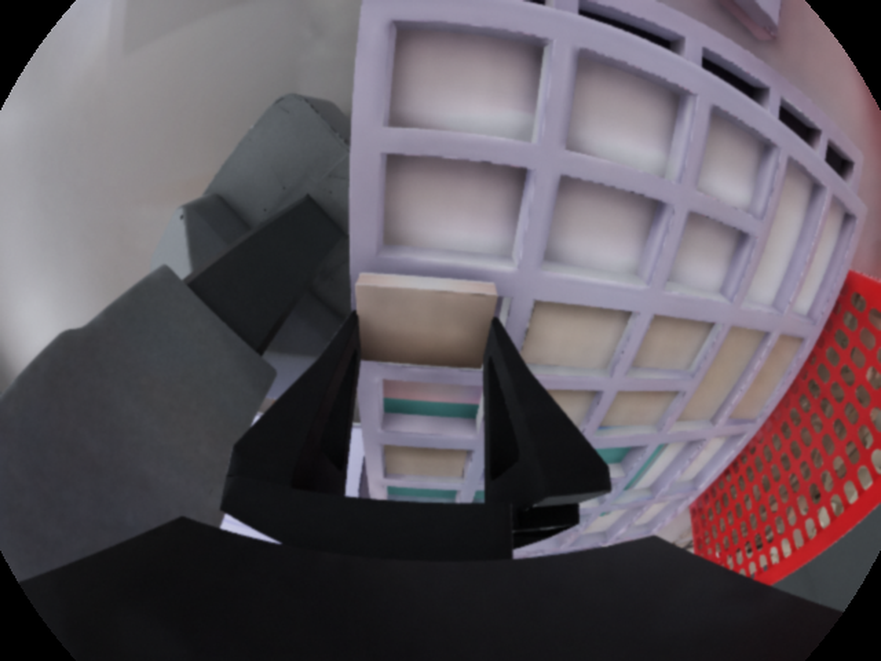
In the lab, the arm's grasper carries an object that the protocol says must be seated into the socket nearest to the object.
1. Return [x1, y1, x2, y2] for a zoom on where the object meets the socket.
[270, 100, 620, 450]
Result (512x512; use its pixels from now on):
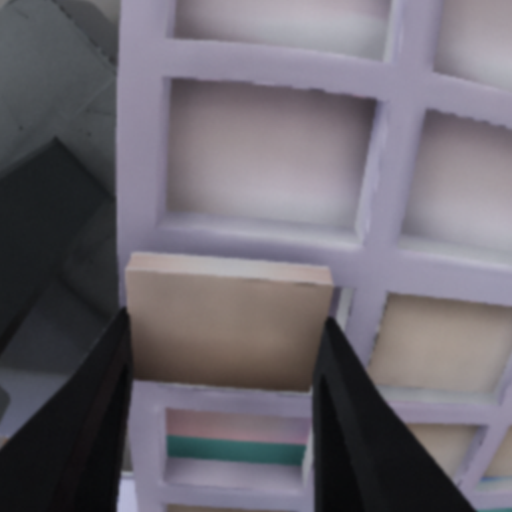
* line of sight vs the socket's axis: 34°
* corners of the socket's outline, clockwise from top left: (156, 271), (355, 288), (329, 398), (158, 385)
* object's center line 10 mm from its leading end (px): (225, 337)
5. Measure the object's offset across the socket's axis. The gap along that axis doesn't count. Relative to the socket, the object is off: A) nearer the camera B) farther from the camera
A
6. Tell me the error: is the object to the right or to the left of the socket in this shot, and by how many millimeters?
To the left, 7.1 millimeters
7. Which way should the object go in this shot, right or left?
It should go right.
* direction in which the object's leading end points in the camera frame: [0.00, -0.61, 0.79]
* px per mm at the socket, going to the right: 3.3
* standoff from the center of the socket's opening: 3.9 mm
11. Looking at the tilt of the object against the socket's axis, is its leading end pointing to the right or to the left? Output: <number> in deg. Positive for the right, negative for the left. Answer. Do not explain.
0
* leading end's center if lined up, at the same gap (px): (250, 347)
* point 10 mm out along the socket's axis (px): (249, 360)
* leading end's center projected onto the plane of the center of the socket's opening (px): (227, 308)
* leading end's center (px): (226, 315)
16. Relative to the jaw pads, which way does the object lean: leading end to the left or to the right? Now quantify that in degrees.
right, 1°
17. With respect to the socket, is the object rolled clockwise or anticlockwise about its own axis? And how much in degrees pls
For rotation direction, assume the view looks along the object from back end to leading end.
0°
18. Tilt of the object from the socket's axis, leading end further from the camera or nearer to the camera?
nearer
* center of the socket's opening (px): (250, 340)
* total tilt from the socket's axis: 4°
